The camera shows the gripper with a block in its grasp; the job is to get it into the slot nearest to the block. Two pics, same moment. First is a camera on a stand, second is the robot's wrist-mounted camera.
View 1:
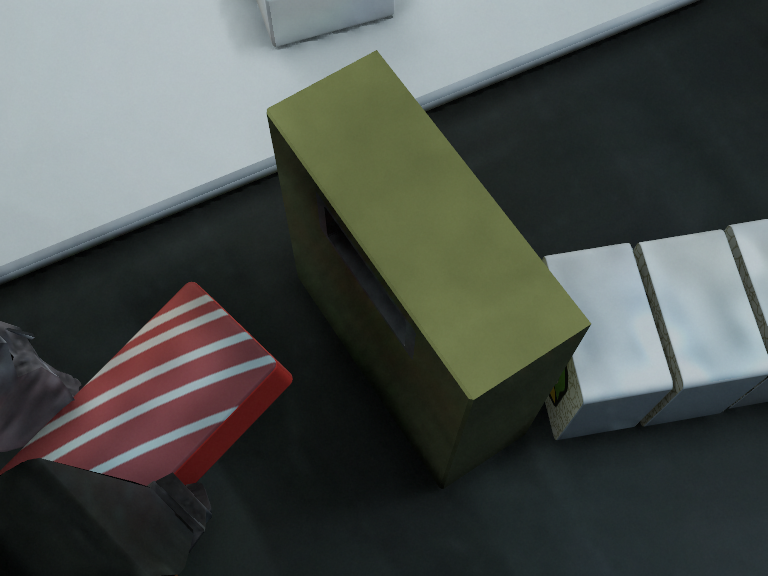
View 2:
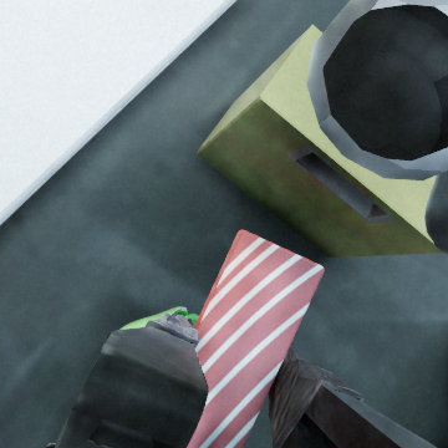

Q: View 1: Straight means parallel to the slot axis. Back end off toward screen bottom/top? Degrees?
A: Toward screen bottom, 15°
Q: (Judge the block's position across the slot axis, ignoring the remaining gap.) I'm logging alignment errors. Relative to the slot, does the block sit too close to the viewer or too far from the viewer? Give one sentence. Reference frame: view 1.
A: It sits too far from the viewer.
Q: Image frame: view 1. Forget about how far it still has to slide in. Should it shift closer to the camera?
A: Yes
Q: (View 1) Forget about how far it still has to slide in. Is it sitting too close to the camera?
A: No
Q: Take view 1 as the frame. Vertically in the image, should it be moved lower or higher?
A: Lower
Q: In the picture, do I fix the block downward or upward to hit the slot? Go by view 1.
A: Fix it downward in the picture.
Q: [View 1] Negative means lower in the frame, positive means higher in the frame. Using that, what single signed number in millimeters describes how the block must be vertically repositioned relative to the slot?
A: -3.3 mm
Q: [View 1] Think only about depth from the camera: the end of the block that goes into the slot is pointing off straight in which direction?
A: Toward the camera
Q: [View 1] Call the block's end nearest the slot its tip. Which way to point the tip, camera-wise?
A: Away from the camera.
